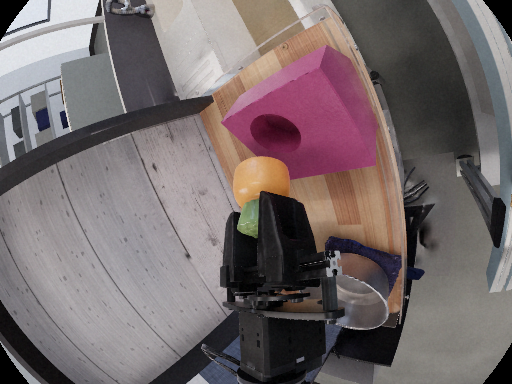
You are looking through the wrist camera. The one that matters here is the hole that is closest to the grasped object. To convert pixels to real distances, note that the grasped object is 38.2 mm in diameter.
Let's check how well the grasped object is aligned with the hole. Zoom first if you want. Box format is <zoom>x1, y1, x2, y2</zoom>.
<zoom>190, 100, 320, 230</zoom>
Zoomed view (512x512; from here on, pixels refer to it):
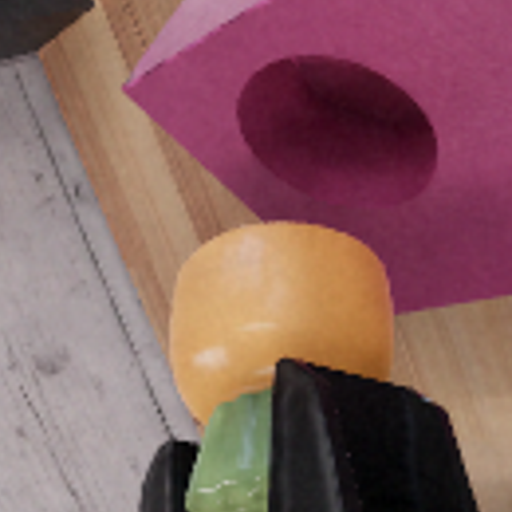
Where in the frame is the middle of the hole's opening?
[334, 137]
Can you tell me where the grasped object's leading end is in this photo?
[280, 284]
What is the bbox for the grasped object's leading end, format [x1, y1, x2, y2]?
[175, 219, 386, 336]
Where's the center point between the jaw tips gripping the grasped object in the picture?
[276, 414]
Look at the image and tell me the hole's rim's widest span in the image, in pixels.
211
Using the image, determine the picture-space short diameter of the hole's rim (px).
140
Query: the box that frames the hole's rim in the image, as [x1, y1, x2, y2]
[236, 55, 438, 208]
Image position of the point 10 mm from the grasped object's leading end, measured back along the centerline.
[281, 333]
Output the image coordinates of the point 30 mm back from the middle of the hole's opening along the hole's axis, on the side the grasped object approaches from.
[279, 261]
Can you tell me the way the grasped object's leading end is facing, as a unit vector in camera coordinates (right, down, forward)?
[-0.01, -0.89, 0.46]
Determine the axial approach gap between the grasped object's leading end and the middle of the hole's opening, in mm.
28.4
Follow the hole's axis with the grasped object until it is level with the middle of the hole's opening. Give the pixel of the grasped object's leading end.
[330, 169]
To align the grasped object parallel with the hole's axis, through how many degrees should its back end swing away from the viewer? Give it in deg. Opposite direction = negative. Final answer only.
5.2
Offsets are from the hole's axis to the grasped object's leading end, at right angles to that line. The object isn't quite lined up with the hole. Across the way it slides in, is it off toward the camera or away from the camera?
away
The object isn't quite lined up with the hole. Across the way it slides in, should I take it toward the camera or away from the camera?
toward
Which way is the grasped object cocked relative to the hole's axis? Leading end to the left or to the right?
left
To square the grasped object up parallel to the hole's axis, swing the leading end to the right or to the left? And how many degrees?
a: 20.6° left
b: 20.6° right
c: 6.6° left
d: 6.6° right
b
